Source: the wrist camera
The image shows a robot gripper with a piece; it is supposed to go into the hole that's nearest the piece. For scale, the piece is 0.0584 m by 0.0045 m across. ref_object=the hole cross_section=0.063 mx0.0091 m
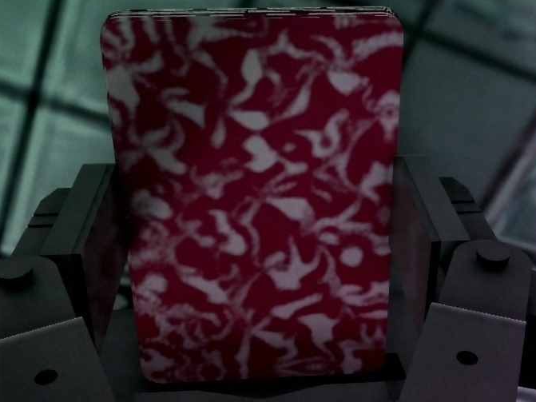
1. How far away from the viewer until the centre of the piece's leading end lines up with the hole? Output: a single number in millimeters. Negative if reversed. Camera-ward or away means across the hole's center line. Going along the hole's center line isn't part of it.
0
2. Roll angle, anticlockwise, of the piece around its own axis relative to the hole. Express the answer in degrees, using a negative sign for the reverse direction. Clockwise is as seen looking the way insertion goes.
-1
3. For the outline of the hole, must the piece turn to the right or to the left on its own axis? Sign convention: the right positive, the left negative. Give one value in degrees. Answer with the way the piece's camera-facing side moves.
1
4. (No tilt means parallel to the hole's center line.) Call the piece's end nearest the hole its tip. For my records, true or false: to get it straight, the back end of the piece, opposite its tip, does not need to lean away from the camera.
True
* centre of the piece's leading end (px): (264, 372)
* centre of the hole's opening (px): (277, 373)
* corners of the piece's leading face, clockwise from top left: (151, 371), (377, 360), (380, 373), (149, 384)
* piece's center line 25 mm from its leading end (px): (261, 287)
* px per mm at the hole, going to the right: 4.1
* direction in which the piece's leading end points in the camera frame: [0.00, 0.90, 0.44]
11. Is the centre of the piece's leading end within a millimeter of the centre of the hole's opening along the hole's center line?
yes
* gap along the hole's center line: 1 mm
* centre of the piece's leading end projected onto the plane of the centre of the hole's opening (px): (264, 374)
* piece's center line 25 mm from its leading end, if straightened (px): (261, 292)
